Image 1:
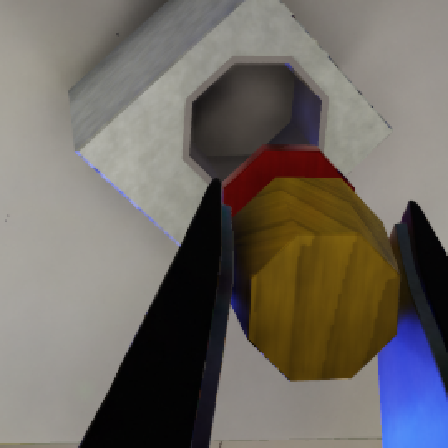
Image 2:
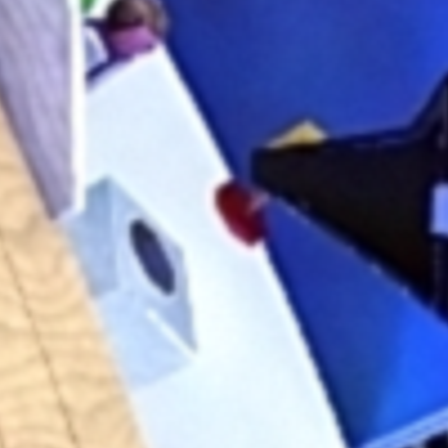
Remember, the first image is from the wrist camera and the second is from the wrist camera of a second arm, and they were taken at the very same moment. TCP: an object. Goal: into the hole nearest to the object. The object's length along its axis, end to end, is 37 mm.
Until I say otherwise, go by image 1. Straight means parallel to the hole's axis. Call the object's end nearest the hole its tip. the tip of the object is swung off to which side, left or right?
right
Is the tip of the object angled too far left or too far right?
Too far right
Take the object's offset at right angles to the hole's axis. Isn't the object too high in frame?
No
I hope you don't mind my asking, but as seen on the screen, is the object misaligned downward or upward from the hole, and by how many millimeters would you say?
Downward, 1.7 mm
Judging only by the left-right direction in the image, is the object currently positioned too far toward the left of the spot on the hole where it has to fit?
Yes
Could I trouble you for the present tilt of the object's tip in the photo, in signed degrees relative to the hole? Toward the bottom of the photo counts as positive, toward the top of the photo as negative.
+7°
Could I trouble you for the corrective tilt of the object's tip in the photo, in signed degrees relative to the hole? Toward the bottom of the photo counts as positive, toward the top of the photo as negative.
-7°
